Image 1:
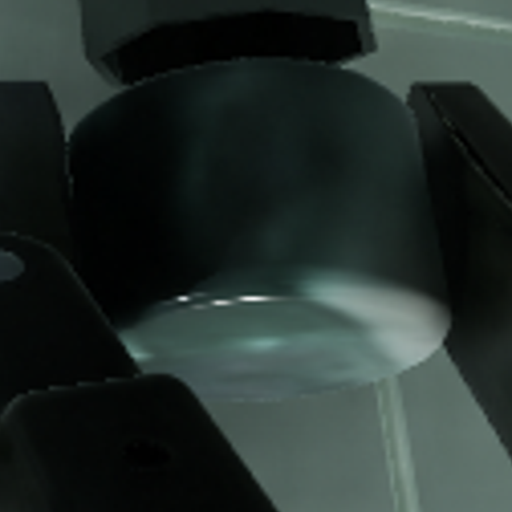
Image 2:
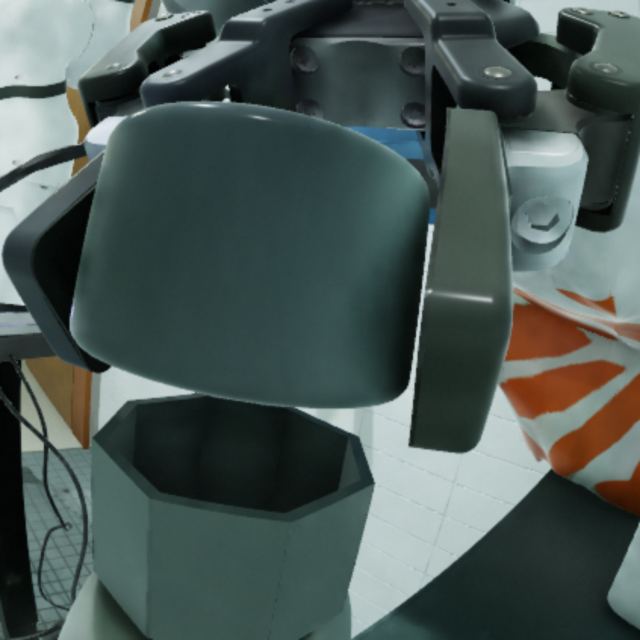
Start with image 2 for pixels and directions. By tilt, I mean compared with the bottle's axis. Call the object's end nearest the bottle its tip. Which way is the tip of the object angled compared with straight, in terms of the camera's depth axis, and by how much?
Toward the camera, 10°

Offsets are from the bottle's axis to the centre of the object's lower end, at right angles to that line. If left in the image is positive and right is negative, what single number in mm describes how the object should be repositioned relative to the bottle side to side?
-1.0 mm

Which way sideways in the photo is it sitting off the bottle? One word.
left
